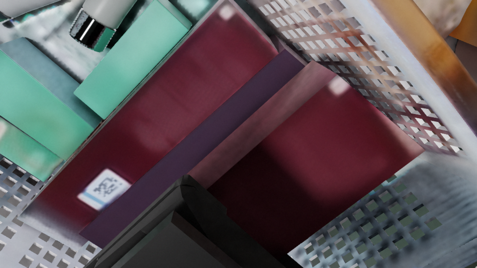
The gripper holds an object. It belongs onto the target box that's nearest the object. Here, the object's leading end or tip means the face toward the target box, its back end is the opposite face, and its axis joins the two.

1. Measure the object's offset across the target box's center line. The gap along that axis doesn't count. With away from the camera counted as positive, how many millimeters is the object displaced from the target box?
2 mm

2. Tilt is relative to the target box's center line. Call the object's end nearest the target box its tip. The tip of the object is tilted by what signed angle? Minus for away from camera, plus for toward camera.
-6.6°

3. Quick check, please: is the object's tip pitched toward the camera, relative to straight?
No

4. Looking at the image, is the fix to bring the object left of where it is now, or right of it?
The fix is to bring it left.

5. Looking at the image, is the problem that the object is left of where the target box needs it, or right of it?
It's right of it.

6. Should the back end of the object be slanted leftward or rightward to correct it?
It should be slanted rightward.
